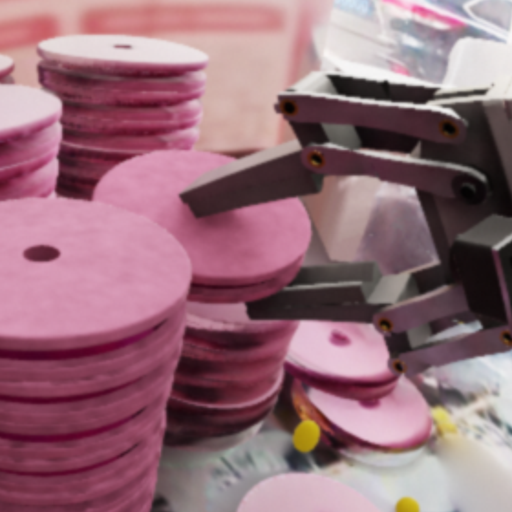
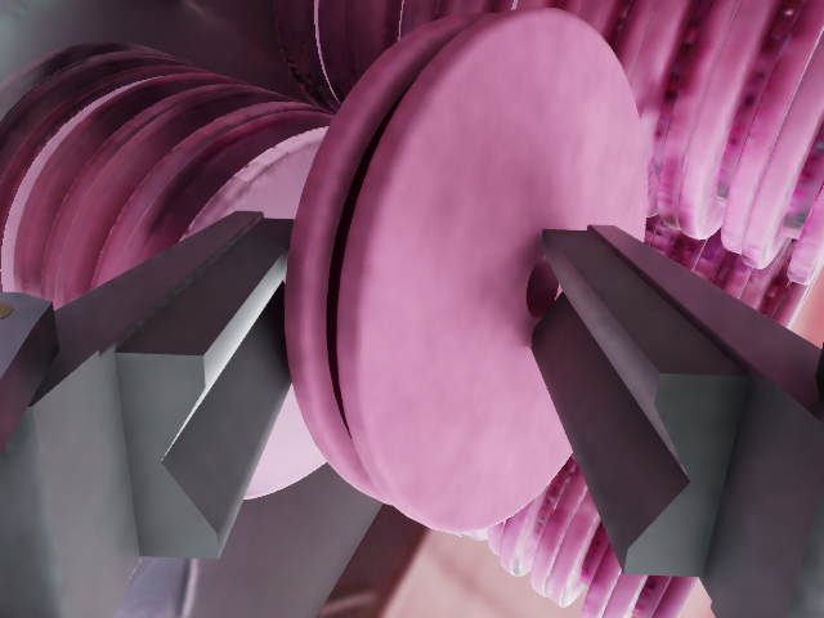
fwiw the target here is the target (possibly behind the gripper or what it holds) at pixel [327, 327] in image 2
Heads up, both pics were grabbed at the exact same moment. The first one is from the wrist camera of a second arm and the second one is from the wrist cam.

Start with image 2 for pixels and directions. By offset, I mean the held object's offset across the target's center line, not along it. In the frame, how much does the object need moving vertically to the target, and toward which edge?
23 mm, toward the bottom edge
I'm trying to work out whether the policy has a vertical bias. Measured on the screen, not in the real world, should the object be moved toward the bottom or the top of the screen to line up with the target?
Bottom
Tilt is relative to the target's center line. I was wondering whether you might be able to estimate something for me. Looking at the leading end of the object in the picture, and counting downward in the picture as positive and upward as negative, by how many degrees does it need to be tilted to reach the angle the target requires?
-9°
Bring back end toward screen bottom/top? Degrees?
Toward screen bottom, 9°
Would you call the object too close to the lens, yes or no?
Yes
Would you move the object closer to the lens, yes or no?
No
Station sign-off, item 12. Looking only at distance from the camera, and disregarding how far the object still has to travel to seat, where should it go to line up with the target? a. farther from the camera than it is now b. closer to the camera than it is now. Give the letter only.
a
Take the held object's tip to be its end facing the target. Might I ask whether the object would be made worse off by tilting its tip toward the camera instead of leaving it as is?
No
